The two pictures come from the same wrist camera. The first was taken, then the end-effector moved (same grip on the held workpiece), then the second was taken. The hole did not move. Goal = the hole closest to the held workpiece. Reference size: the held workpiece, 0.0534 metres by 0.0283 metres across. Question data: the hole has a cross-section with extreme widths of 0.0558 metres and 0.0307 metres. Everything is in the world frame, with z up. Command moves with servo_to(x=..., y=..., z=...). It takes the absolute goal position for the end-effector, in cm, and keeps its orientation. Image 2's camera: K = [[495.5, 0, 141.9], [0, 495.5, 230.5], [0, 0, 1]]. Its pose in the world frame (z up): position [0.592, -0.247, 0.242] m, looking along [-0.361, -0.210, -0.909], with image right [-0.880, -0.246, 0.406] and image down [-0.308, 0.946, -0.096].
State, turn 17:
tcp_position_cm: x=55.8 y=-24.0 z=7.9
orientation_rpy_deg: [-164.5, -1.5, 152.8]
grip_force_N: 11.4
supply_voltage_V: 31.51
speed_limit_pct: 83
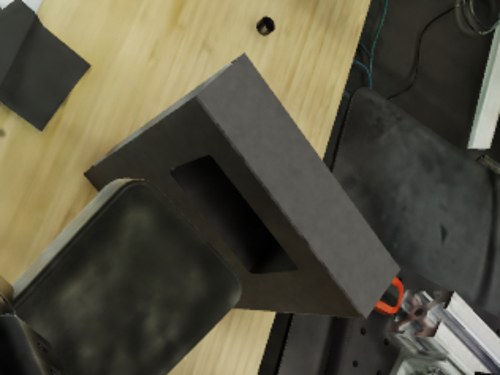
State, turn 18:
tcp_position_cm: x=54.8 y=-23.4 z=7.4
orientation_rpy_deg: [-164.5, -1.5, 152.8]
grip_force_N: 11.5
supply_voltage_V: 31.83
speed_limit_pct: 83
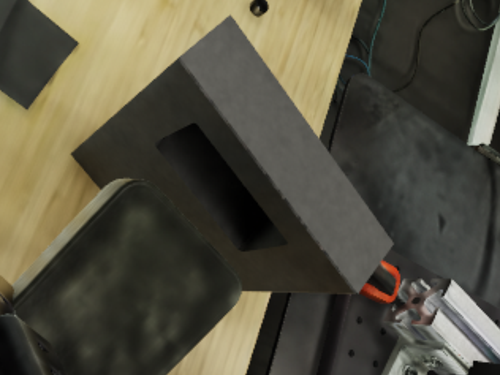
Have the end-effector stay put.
servo_to(x=54.8, y=-23.4, z=7.4)
